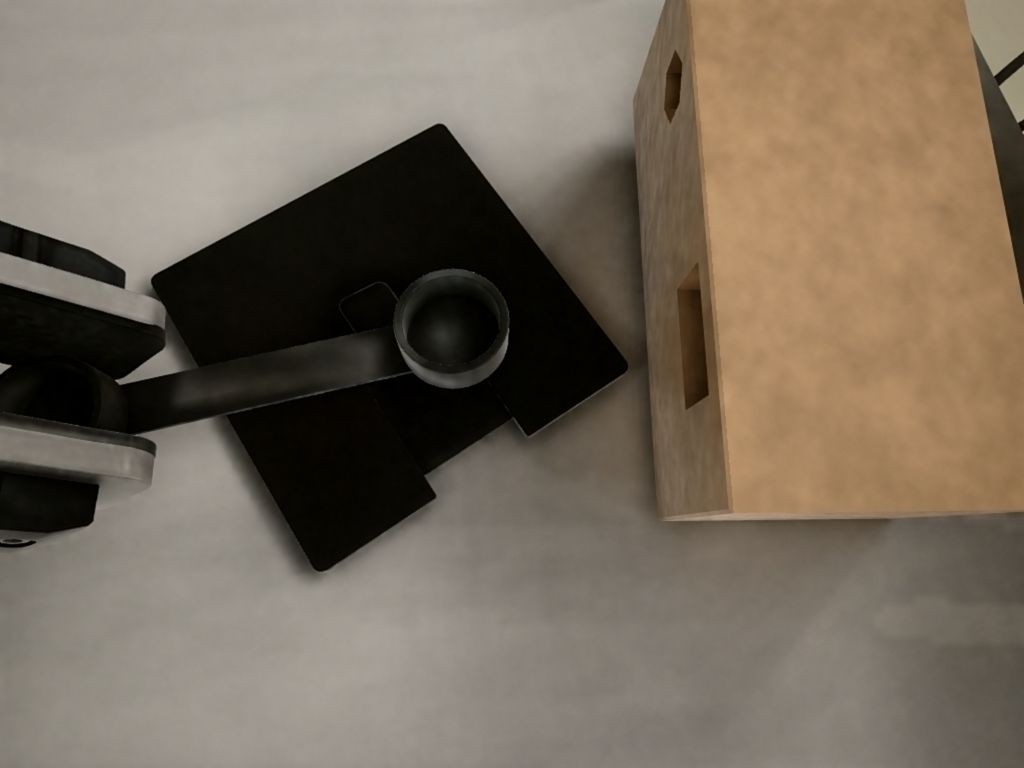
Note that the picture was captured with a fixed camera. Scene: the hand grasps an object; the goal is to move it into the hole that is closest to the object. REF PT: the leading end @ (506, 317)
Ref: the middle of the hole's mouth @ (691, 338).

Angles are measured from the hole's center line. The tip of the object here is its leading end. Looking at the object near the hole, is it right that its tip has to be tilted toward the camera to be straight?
Yes
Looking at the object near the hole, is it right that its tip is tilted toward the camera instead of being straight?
No
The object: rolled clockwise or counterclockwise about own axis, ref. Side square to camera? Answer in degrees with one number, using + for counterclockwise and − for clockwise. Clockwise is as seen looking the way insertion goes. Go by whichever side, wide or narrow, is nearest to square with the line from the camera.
22
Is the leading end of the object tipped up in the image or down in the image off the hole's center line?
Up
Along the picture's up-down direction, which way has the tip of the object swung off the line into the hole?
Upward
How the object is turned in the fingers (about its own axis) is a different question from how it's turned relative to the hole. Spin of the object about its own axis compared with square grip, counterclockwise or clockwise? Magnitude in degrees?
5° clockwise
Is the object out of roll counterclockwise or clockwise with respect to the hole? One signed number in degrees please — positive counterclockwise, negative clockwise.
4
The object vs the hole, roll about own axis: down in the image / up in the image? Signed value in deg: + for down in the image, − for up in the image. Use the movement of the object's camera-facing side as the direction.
-4
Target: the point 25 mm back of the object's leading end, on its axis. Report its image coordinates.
(361, 350)
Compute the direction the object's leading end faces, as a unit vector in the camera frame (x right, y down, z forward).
[0.97, -0.23, 0.10]
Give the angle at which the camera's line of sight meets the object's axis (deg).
83
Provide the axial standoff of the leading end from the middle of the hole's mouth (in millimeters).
32
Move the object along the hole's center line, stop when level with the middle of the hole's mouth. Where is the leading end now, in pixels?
(690, 316)
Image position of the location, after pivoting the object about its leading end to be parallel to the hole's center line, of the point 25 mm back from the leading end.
(359, 317)
